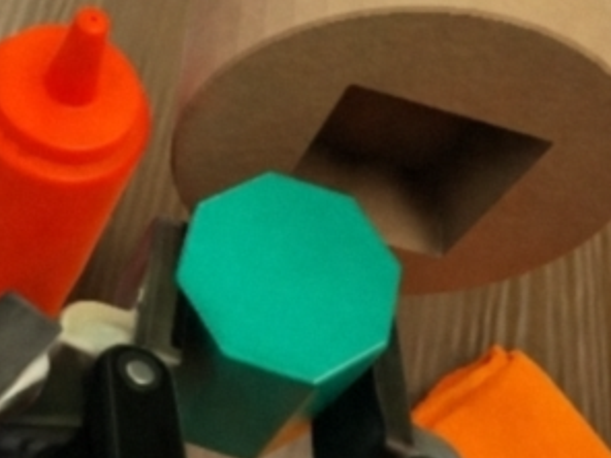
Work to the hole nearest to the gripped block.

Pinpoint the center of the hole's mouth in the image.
[400, 180]
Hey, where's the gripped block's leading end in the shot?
[280, 239]
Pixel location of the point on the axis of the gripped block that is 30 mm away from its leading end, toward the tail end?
[252, 377]
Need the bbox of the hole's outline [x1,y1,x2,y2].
[264, 82, 555, 258]
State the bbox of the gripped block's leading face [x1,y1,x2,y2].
[211, 167, 361, 299]
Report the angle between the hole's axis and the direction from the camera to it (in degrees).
53 degrees
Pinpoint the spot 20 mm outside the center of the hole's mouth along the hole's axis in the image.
[402, 265]
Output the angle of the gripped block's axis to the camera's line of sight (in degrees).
56 degrees
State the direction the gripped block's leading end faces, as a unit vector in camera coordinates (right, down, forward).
[0.19, -0.83, 0.53]
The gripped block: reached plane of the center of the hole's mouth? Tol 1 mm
no
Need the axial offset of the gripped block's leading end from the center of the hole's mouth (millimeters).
15.7 mm
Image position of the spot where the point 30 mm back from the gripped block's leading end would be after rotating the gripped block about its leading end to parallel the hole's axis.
[272, 380]
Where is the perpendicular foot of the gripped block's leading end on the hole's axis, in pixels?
[402, 246]
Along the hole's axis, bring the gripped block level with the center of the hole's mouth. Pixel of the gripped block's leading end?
[284, 174]
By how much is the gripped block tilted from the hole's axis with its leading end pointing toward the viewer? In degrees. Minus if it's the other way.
-1
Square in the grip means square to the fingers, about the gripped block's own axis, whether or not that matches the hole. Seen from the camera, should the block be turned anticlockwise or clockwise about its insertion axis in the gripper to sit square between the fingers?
Clockwise
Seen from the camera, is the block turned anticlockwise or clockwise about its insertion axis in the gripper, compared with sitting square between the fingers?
Anticlockwise
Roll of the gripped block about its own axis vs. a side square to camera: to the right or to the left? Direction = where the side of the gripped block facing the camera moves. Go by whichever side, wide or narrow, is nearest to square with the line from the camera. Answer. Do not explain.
right
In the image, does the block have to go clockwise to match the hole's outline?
Yes.
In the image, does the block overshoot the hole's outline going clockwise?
No.
